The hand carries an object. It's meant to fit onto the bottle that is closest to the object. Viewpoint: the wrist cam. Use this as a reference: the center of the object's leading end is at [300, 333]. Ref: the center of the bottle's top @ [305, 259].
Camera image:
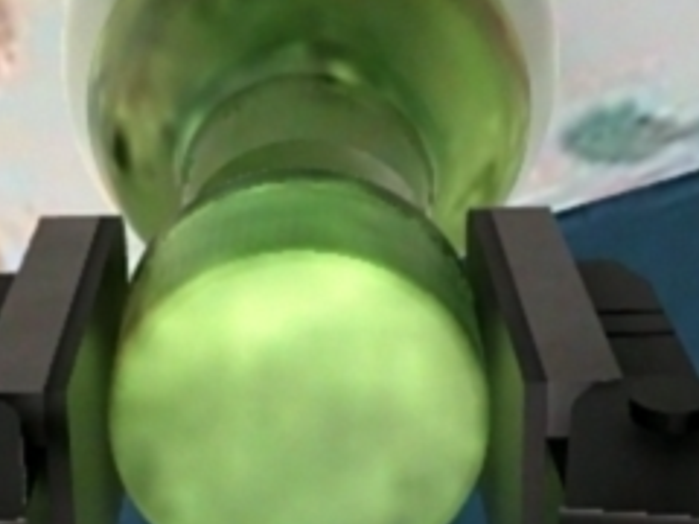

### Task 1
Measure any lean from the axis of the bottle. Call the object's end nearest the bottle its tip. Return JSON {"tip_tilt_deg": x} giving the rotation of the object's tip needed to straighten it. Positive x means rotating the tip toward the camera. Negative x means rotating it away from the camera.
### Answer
{"tip_tilt_deg": 3}
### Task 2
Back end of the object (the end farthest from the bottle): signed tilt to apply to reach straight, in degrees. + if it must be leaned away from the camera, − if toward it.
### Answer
3°
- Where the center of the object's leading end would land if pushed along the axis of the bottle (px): [303, 222]
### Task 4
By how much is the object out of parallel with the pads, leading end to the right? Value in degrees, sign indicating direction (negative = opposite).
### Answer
0
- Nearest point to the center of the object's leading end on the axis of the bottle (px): [302, 373]
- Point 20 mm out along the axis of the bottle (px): [302, 360]
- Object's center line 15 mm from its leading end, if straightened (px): [297, 425]
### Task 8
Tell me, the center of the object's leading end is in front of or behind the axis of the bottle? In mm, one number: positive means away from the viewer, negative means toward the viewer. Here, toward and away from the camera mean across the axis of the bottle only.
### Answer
-3.9
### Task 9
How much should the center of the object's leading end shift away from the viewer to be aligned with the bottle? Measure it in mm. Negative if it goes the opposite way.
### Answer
3.9
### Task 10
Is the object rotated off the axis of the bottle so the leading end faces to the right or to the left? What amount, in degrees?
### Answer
0°
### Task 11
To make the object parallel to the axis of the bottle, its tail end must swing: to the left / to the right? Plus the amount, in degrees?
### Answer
0°
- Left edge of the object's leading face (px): [122, 328]
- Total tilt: 3°
